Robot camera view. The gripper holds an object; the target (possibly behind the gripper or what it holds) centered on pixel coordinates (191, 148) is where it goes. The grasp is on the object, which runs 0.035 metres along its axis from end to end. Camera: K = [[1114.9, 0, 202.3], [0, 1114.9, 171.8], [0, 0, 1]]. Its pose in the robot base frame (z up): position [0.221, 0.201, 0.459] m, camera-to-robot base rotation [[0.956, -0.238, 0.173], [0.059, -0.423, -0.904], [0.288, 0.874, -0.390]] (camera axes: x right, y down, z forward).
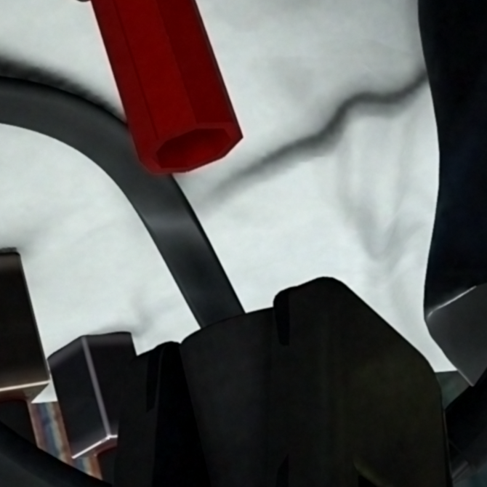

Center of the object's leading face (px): (253, 326)
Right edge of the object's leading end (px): (329, 307)
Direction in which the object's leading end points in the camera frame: [-0.23, -0.91, 0.33]
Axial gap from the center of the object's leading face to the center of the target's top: 22.7 mm
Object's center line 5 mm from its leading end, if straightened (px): (268, 370)
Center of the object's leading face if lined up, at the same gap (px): (250, 329)
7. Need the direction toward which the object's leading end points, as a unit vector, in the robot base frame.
[0.05, 0.07, -1.00]
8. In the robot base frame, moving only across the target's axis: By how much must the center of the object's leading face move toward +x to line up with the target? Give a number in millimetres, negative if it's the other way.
-0.3
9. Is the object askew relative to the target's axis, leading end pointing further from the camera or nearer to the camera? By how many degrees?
4° nearer
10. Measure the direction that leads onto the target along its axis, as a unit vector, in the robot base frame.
[0.00, 0.00, -1.00]
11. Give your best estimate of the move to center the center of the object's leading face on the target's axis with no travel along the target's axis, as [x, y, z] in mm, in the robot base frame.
[-0.3, -0.7, 0.0]
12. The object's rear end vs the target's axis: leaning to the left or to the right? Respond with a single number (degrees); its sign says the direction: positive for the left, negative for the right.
4
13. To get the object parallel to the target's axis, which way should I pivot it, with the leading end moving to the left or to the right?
Left
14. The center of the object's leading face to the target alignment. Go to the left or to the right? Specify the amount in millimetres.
0.4 mm left
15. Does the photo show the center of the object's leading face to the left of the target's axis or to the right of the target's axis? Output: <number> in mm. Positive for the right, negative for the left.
0.4
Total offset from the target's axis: 0.7 mm
